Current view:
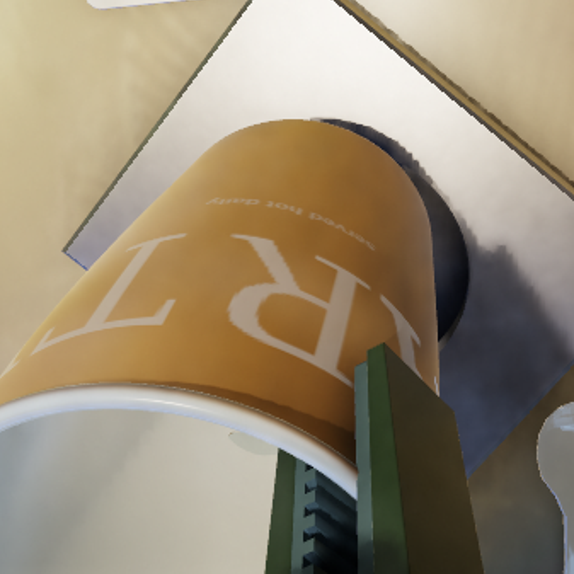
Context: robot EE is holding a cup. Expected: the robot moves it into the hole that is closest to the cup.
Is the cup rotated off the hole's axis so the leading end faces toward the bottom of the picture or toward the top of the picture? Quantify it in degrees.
16° up
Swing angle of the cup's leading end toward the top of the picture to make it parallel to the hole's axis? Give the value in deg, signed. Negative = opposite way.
-16
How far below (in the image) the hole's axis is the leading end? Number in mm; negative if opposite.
-15
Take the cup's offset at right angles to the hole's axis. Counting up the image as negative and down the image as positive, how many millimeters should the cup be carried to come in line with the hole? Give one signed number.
+15 mm
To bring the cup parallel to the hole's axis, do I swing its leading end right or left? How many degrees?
1° right
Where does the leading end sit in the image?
(305, 233)
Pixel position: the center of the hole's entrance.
(344, 273)
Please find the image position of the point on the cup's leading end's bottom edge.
(315, 335)
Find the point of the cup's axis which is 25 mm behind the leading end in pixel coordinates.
(288, 277)
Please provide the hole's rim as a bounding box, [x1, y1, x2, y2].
[222, 149, 469, 390]
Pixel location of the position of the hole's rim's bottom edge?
(346, 390)
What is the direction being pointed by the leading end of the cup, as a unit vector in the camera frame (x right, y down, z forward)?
[0.05, -0.46, 0.89]
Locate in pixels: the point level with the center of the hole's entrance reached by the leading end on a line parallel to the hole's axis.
(312, 226)
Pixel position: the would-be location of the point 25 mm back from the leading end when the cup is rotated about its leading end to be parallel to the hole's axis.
(286, 253)
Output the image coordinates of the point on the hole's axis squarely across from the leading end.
(338, 282)
